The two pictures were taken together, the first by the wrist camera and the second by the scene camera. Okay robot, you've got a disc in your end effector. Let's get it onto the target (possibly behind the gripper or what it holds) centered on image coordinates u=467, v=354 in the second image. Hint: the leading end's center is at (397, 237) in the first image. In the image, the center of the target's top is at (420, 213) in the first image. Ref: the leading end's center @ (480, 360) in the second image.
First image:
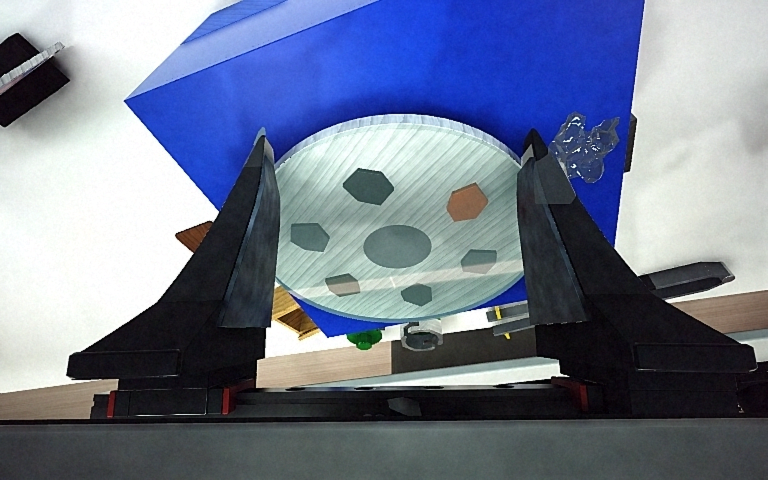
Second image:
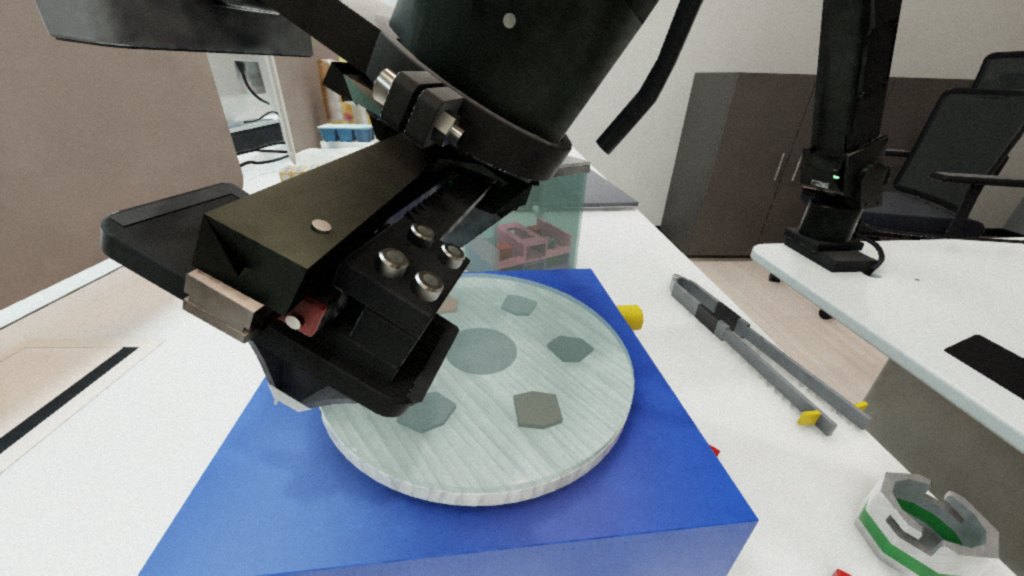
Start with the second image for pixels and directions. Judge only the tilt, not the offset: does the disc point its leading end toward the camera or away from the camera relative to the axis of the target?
Away
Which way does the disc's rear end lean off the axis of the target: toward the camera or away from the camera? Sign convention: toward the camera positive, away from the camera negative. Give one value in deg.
2
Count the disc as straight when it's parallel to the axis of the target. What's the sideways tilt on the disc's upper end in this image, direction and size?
Right, 3°
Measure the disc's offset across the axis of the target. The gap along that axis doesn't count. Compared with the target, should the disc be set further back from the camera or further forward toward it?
Further back
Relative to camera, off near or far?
Near
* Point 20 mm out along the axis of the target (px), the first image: (423, 245)
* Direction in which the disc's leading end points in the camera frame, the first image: [0.00, -0.76, 0.66]
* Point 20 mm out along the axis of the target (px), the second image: (466, 317)
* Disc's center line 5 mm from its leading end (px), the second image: (480, 351)
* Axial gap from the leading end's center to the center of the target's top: 6.1 mm
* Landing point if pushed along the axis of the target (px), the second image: (480, 371)
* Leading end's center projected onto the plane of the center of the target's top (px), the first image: (396, 228)
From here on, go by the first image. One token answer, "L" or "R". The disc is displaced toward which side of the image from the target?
L
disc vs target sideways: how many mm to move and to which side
11.0 mm, right
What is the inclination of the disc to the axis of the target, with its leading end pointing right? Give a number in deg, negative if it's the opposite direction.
1
